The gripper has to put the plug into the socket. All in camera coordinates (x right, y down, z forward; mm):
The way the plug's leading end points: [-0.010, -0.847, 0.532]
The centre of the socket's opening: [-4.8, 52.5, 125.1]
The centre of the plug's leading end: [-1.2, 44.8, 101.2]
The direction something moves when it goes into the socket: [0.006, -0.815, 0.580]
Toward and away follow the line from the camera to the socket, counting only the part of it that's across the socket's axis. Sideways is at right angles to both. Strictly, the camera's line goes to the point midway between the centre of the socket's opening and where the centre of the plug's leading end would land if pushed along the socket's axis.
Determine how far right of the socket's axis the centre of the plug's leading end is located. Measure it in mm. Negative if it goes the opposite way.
3.1

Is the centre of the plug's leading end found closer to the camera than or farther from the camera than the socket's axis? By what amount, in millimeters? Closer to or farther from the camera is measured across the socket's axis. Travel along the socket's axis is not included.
24.0 mm closer

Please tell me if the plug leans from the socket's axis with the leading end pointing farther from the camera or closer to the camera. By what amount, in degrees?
3° closer

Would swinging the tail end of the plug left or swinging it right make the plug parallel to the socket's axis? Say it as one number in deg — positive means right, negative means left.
-1
